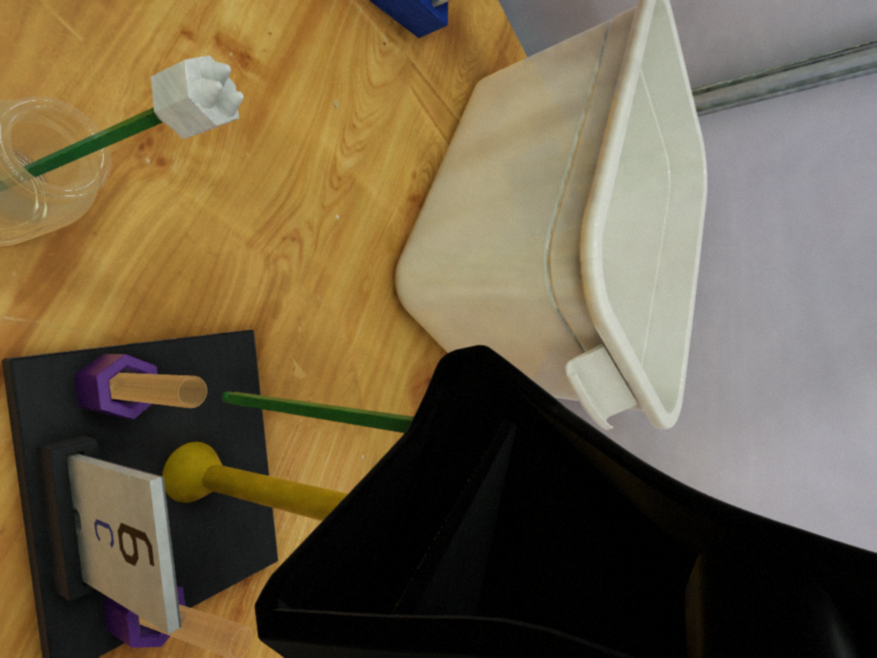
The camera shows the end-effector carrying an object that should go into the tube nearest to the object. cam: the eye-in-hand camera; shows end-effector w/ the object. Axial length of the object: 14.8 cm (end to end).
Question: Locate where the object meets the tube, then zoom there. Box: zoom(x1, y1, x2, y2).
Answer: zoom(120, 330, 270, 480)
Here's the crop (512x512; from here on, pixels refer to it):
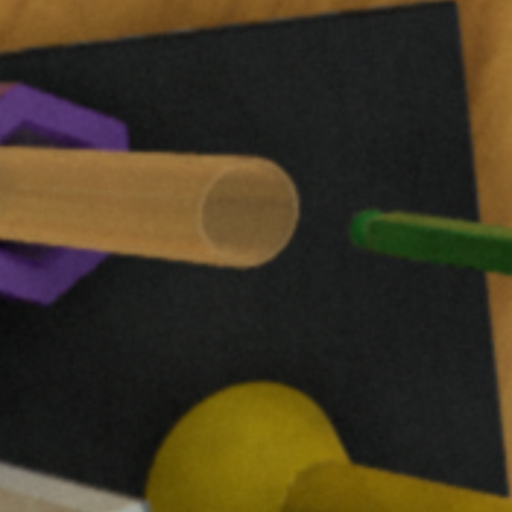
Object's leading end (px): (359, 227)
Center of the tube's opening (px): (247, 212)
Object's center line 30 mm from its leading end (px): (503, 250)
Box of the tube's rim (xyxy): [202, 165, 291, 258]
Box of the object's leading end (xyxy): [342, 209, 377, 246]
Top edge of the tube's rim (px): (254, 165)
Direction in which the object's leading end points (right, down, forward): [-0.76, 0.00, 0.65]
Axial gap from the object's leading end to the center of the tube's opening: 7 mm
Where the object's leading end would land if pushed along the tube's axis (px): (326, 225)
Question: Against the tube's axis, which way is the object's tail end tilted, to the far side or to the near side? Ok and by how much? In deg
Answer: Near side, 3.1°
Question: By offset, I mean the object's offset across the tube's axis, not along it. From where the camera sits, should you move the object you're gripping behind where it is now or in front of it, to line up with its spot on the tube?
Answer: In front
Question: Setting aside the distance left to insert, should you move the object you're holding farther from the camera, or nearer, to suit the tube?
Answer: Nearer
